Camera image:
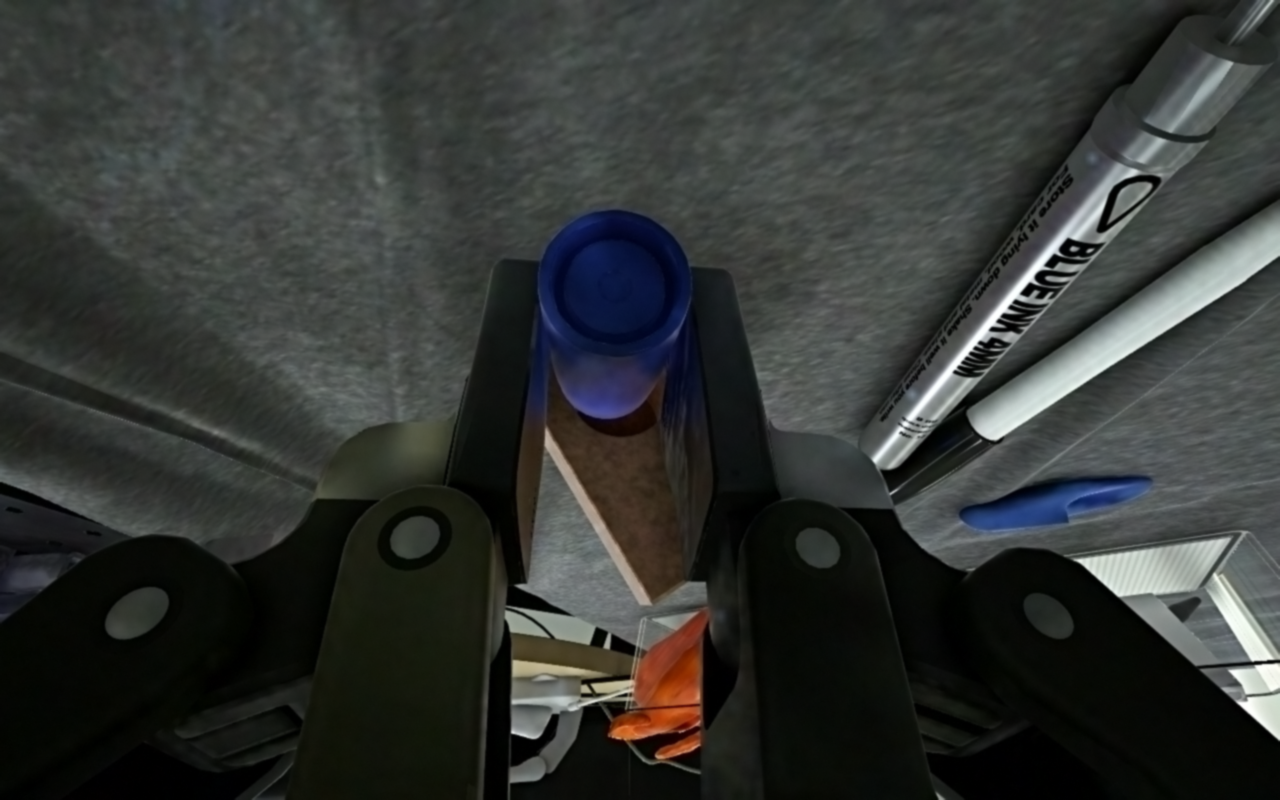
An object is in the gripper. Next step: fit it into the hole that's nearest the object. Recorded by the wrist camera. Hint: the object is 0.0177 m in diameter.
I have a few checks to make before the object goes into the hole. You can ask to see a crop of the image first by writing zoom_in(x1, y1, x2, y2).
zoom_in(310, 180, 700, 570)
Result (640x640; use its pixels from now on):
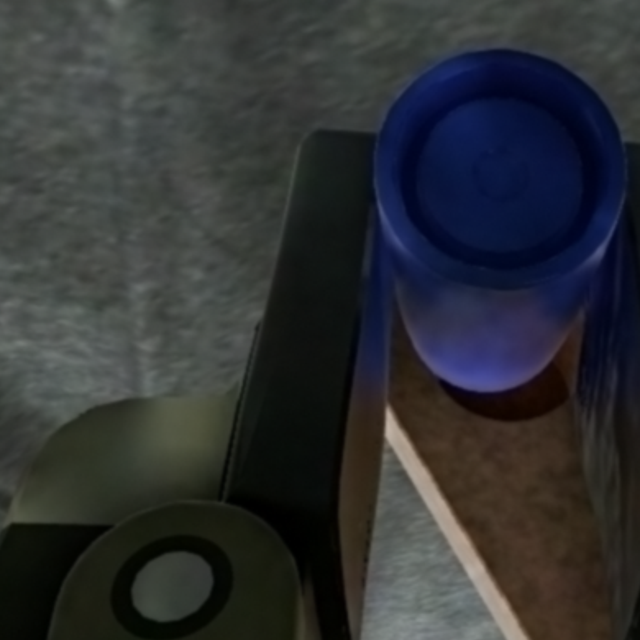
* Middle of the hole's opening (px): [509, 340]
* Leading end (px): [486, 314]
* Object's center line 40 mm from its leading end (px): [498, 196]
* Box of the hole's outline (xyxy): [426, 264, 592, 421]
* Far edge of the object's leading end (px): [493, 238]
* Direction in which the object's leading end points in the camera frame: [-0.07, 0.16, 0.98]
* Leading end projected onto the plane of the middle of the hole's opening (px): [485, 339]
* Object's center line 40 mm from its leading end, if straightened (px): [495, 118]
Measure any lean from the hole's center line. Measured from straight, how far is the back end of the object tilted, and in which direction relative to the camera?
8.4°, toward the camera
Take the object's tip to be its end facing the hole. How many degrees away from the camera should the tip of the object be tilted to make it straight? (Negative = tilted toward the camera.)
-8.4°
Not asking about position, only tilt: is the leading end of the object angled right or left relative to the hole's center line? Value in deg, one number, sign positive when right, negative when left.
-1.0
